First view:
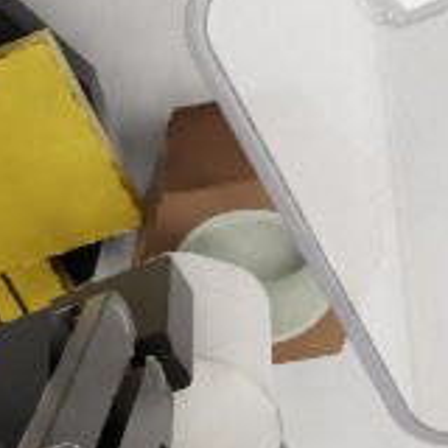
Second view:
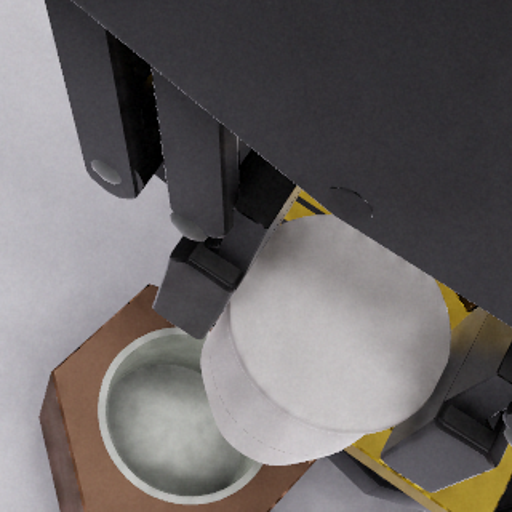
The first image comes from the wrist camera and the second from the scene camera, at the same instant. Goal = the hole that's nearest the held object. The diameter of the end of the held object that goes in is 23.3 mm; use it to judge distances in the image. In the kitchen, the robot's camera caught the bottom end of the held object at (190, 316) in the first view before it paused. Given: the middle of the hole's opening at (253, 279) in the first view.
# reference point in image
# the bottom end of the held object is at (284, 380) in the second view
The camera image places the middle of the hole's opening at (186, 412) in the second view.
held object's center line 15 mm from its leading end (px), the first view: (186, 382)
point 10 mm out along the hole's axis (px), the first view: (252, 317)
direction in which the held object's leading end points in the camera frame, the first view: [0.06, -0.43, 0.90]
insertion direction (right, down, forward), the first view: [0.08, -0.42, 0.90]
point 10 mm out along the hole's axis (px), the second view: (200, 394)
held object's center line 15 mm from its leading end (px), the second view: (314, 346)
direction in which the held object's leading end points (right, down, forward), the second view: [-0.11, 0.45, 0.89]
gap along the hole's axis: 16.4 mm
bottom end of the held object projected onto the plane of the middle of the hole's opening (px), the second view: (254, 411)
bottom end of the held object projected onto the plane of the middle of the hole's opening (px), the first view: (195, 252)
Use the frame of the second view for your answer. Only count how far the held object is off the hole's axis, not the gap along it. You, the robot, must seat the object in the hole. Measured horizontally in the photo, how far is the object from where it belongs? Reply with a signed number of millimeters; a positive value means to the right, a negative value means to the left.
+10.3 mm
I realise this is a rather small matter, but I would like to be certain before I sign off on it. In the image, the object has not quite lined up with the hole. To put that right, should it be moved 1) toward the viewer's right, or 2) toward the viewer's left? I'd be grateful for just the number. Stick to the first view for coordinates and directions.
1
